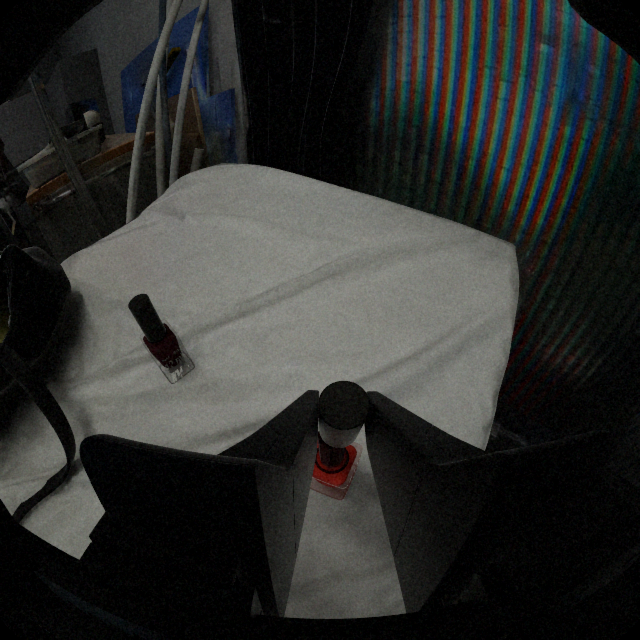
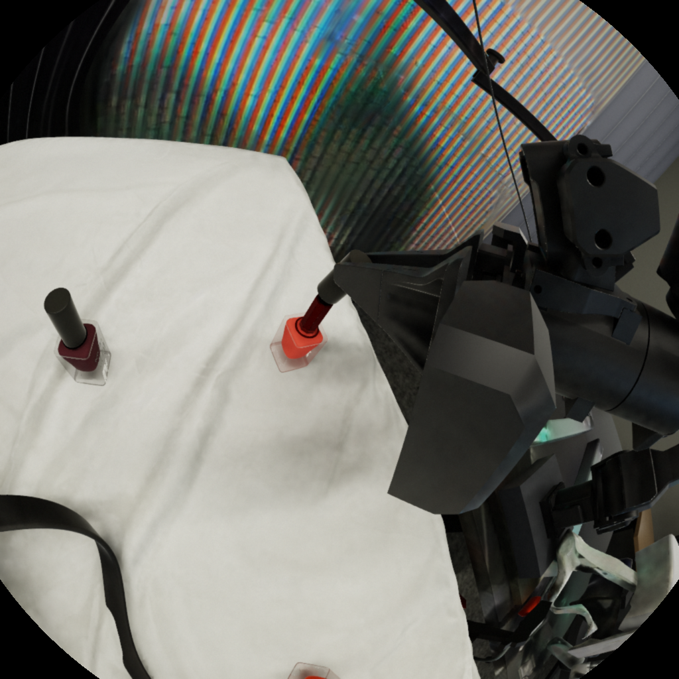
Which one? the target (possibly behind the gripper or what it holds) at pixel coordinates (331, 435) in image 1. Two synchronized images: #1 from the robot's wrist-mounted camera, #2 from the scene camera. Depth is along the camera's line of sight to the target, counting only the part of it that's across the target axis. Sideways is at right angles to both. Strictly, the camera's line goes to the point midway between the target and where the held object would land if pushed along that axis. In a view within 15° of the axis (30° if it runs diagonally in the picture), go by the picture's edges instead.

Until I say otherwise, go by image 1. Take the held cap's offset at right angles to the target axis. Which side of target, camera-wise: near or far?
Far.

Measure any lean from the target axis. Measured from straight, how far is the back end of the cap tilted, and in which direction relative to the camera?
10°, toward the camera

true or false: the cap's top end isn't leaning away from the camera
true

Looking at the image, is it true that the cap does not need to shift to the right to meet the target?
Yes

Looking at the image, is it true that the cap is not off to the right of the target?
No

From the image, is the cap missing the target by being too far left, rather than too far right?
No

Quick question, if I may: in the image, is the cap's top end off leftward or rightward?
It is off 2° rightward.

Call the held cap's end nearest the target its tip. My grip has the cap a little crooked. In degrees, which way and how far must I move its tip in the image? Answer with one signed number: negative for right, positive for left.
-2°

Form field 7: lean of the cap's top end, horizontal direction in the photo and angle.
Right, 2°
